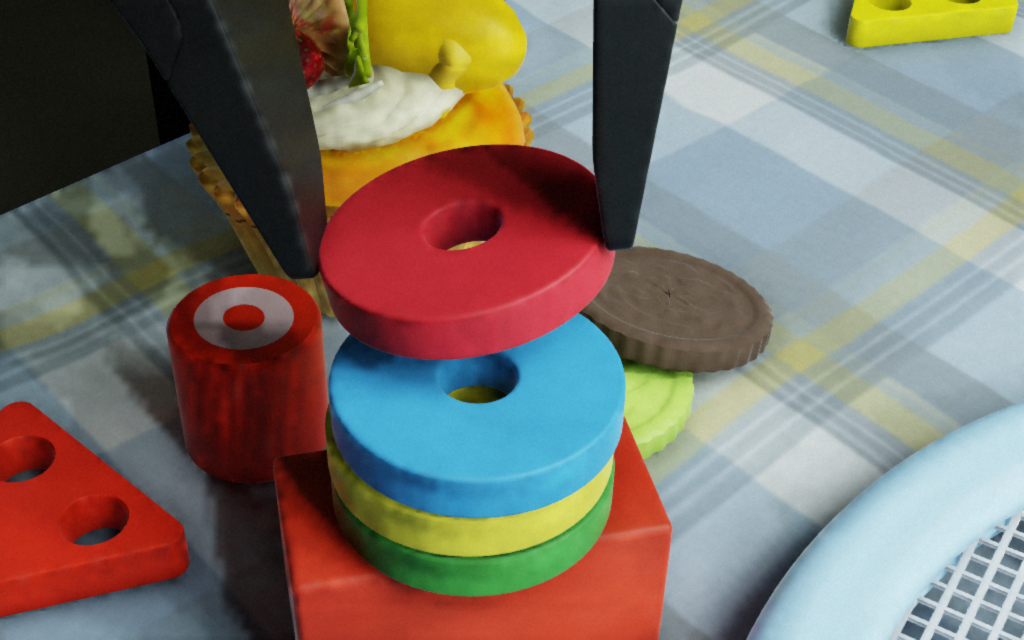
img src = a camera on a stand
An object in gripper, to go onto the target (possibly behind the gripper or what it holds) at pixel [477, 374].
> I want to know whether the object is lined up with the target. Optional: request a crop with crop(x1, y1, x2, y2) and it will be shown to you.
crop(180, 30, 790, 640)
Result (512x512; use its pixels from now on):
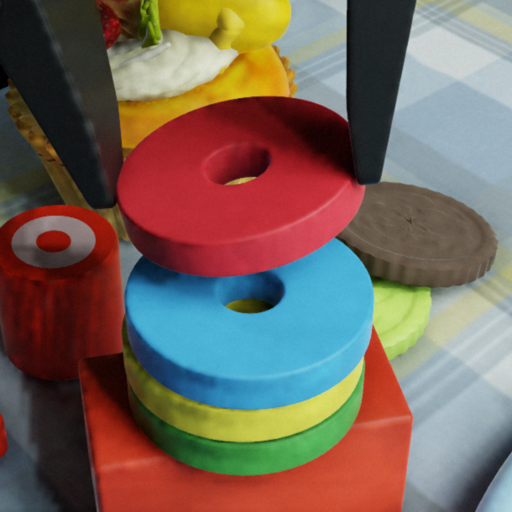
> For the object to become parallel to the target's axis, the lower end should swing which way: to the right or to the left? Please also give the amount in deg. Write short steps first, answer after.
Lower end at (244,198)
10 mm back along its center line: (234,153)
If it were straight, that would be at (244,152)
The difference has a component of 10.5 px to the left
At about 5.71 px/mm, that's 10.5 / 5.71 = 1.8 mm
Its rear end leans asin(1.8 / 10) = 10° that way, so its lower end points to the right
Answer: left, 10°
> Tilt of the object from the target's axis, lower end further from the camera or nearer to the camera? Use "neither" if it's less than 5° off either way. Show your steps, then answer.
If it were straight, the object would be seen about 53° from end-on
It's seen about 54° from end-on
Its rear end leans 54 - 53 = 1° further from the camera, so its lower end points nearer to the camera
Answer: neither
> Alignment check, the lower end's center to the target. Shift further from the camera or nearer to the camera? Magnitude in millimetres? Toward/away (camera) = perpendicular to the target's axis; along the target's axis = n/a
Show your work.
Lower end at (244,198), target at (249,288)
Gap along the axis ≈ 9.5 mm
Pushed straight on, it lands at (244,239)
Its miss has a component of 49.0 px further from the camera
Scale that way ≈ 3.53 px/mm
Offset = 49.0 / 3.53 = 13.9 mm
Answer: nearer, 13.9 mm
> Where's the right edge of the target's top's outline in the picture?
(375,289)
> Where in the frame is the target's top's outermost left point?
(123,288)
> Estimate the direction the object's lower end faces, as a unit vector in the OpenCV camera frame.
[0.17, 0.77, 0.62]
